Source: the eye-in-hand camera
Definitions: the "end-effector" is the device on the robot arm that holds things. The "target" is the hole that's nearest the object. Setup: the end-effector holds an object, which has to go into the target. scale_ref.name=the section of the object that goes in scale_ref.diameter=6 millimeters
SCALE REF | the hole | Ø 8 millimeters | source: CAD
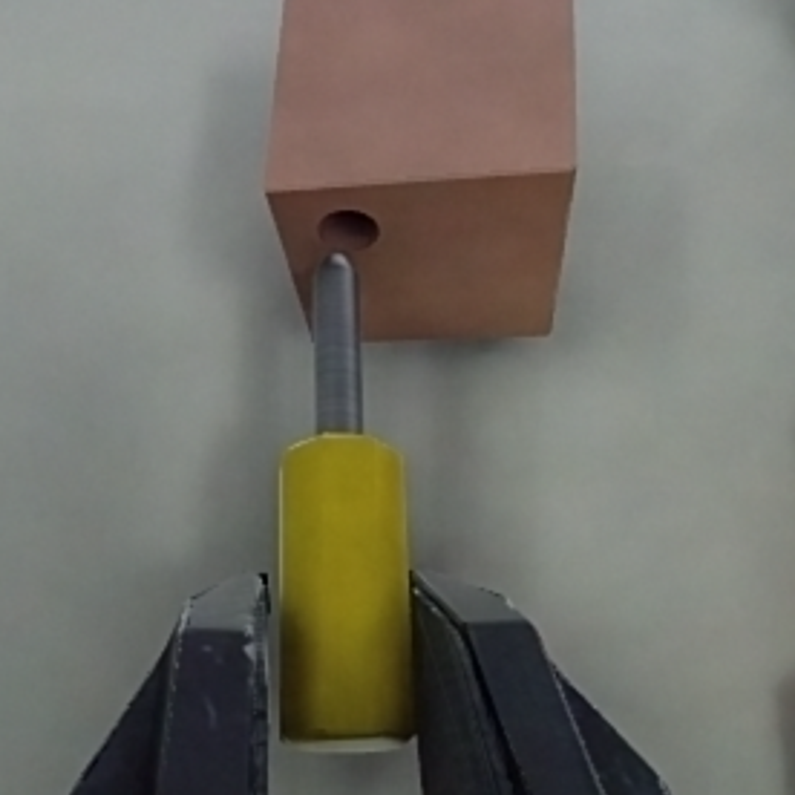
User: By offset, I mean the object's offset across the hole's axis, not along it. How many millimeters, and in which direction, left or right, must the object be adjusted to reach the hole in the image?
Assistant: 1.3 mm, right

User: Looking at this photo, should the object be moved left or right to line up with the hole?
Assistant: It should be moved right.

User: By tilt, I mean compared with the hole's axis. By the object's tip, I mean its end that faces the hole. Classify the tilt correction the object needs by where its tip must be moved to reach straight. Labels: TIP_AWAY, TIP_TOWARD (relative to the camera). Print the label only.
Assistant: TIP_TOWARD

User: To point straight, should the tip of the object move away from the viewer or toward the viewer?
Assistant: toward

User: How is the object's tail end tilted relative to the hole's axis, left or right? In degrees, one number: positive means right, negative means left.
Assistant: 4.7

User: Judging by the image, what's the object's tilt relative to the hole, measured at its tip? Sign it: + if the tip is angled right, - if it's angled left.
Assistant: -4.7°

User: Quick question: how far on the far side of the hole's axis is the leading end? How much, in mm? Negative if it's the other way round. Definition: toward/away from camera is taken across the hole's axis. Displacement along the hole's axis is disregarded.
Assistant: 3.0

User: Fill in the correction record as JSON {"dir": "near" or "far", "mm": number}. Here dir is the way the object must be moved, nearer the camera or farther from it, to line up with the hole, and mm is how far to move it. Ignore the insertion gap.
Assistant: {"dir": "near", "mm": 3.0}

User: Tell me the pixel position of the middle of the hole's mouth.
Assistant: (348, 231)

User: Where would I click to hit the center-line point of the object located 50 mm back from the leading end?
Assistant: (344, 636)

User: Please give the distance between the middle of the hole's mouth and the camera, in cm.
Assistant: 11.8 cm

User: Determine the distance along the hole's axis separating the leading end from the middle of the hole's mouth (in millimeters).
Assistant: 2.5 mm

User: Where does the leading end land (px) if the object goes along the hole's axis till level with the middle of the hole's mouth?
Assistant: (336, 245)
